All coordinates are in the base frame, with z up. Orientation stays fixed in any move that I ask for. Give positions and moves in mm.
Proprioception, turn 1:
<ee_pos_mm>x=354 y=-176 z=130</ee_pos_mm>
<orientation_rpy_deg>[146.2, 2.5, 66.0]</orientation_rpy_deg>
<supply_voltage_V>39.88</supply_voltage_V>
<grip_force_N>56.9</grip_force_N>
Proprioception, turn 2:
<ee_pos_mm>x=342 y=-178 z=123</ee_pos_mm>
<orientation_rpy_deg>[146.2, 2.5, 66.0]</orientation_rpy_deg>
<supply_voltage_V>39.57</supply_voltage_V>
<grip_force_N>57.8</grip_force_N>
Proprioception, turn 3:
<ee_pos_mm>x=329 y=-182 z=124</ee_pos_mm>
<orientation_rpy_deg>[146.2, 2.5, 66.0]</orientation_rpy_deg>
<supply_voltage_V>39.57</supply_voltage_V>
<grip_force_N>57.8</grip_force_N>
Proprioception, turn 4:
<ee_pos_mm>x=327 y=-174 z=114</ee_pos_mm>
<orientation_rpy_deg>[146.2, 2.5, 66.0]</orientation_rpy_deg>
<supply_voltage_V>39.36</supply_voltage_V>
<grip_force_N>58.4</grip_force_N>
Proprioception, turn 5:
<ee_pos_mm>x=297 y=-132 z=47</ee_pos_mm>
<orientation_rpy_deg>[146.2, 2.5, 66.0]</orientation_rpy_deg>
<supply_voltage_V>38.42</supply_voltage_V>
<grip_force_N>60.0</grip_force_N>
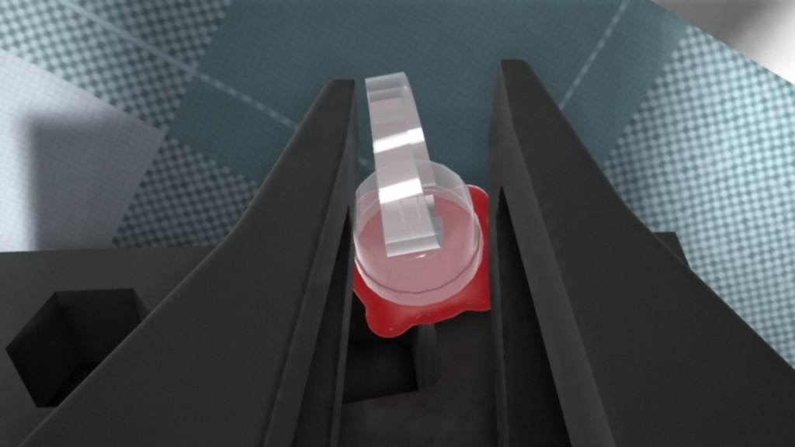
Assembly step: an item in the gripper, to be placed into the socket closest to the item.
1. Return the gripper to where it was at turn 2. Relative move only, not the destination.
x=45 y=-46 z=76
